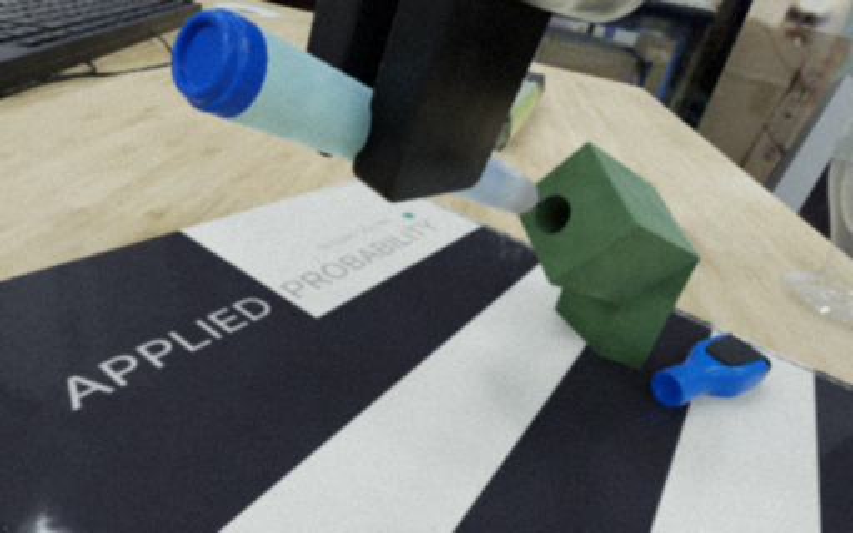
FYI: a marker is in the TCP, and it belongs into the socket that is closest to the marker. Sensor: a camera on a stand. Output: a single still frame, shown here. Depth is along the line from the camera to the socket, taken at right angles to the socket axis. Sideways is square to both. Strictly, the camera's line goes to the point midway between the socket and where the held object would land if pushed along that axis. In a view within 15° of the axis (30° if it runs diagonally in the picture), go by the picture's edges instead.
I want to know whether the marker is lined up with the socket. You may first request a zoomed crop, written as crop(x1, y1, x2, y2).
crop(400, 80, 660, 340)
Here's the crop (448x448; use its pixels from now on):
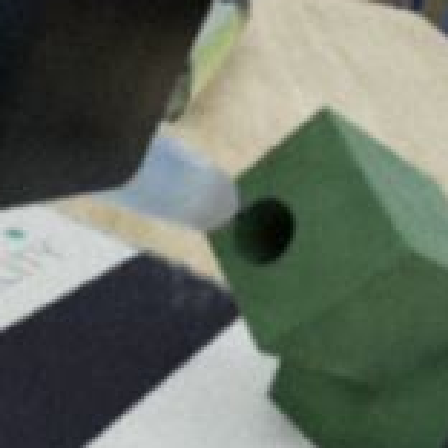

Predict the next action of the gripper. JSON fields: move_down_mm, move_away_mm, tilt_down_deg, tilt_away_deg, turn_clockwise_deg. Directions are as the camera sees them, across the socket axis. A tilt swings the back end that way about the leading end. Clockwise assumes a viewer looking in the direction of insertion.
{"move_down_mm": 1.0, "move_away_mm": 2.4, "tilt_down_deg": -1, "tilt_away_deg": 19, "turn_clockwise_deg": 0}
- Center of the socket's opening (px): [263, 232]
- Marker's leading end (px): [236, 212]
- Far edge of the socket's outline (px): [238, 220]
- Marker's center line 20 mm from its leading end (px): [186, 190]
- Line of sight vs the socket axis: 36°
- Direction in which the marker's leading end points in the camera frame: [0.50, 0.03, 0.87]
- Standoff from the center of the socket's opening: 11 mm
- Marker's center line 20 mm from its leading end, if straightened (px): [149, 172]
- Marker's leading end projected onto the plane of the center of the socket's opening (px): [277, 231]
